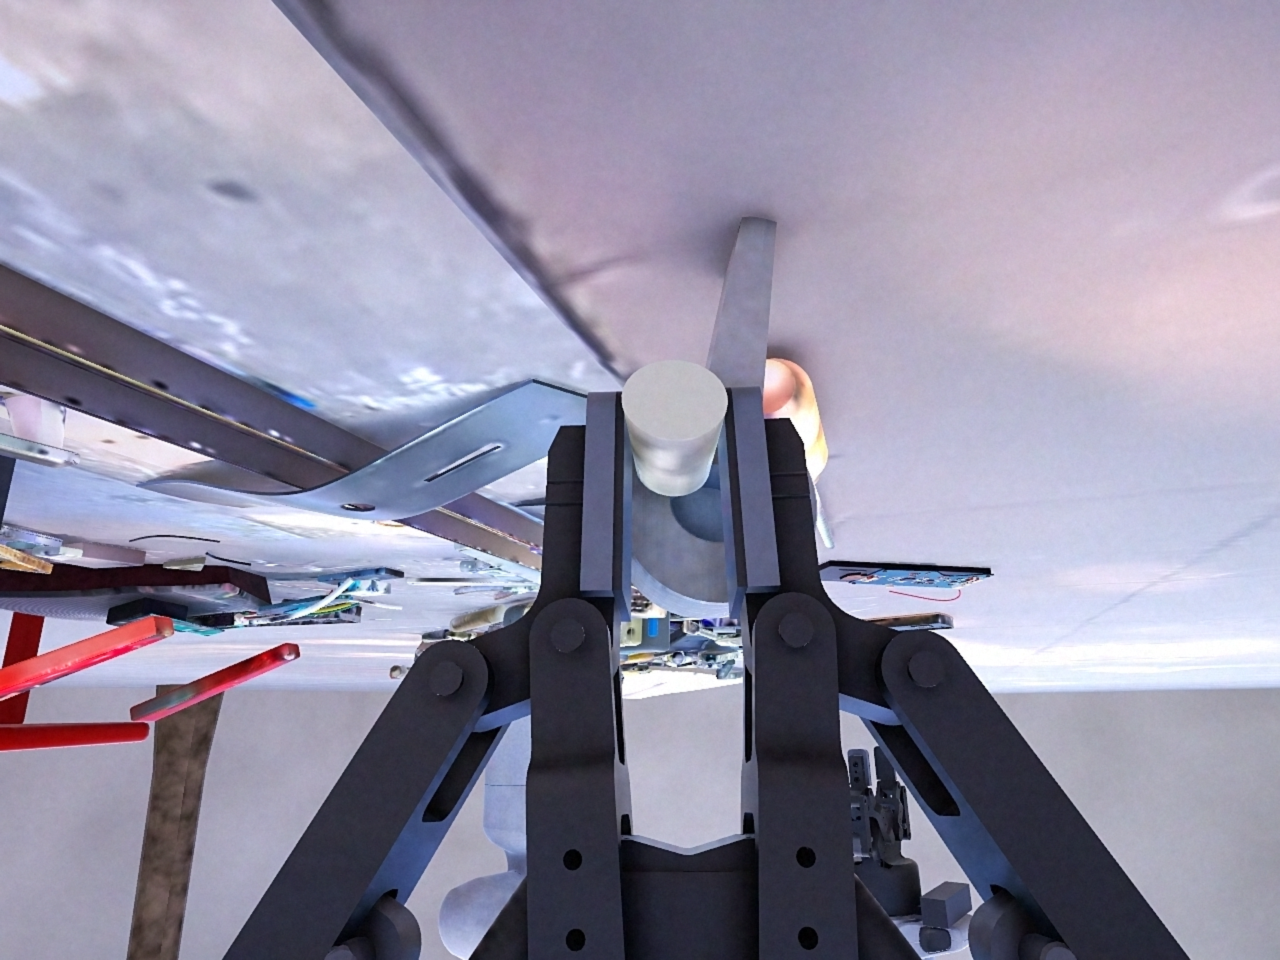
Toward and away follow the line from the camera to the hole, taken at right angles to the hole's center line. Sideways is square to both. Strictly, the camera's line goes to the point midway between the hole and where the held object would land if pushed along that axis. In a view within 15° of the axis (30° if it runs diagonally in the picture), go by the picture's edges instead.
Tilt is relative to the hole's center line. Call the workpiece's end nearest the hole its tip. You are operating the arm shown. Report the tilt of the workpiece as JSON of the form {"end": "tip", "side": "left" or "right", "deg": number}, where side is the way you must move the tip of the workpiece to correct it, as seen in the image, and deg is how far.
{"end": "tip", "side": "left", "deg": 4}

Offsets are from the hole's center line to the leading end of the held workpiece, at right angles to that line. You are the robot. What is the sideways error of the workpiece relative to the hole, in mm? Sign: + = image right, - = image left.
-12 mm

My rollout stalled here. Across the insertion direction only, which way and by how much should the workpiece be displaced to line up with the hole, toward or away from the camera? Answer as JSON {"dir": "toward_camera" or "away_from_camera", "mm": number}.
{"dir": "toward_camera", "mm": 2}

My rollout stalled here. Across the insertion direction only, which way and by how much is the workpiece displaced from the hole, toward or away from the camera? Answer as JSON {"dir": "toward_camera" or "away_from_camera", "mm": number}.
{"dir": "away_from_camera", "mm": 2}

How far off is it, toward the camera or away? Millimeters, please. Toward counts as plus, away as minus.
-2 mm
